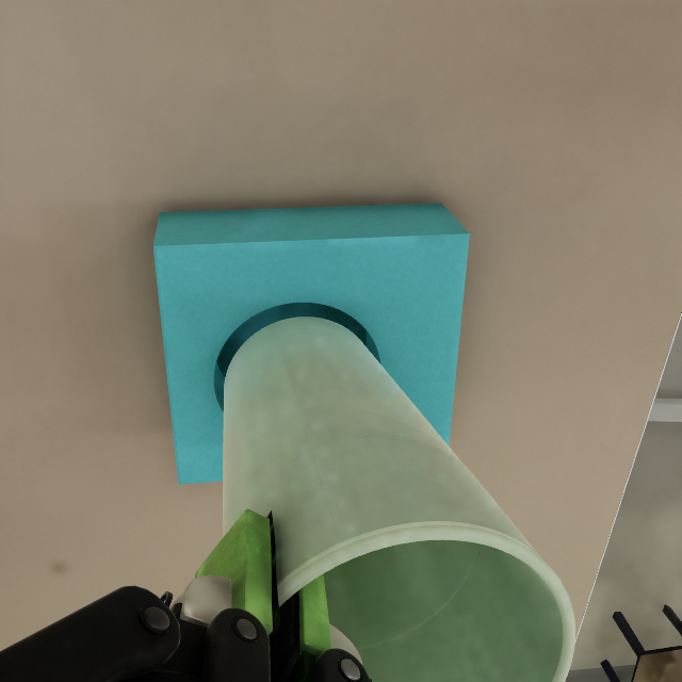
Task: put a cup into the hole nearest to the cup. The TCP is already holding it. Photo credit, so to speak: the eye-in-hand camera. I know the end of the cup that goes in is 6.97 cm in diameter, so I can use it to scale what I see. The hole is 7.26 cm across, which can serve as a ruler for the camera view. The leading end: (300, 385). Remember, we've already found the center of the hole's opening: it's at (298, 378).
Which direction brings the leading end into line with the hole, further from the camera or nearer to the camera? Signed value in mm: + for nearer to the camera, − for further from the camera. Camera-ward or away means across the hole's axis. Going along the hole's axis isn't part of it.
0.7
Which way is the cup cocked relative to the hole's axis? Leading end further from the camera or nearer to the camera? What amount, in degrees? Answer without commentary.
Further, 3°
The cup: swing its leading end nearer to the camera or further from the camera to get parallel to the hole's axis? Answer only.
Nearer
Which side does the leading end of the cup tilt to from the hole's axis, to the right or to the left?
Left
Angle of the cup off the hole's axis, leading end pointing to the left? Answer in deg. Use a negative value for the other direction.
4
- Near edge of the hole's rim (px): (283, 304)
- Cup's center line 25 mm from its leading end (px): (310, 413)
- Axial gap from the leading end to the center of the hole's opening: 4.6 mm
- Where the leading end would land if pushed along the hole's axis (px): (299, 380)
